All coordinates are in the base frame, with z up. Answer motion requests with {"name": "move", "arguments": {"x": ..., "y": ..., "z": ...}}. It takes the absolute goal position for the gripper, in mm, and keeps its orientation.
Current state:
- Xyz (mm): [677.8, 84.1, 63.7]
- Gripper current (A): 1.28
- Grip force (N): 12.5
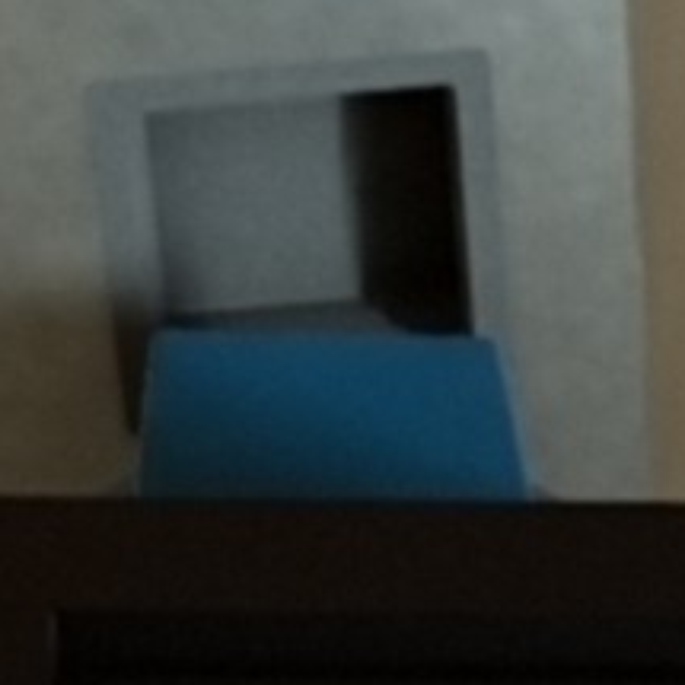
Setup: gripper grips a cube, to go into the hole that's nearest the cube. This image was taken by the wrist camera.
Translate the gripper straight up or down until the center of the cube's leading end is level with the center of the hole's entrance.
{"name": "move", "arguments": {"x": 677.8, "y": 84.1, "z": 39.3}}

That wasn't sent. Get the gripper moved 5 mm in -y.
{"name": "move", "arguments": {"x": 677.8, "y": 79.1, "z": 63.7}}

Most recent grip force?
12.5 N
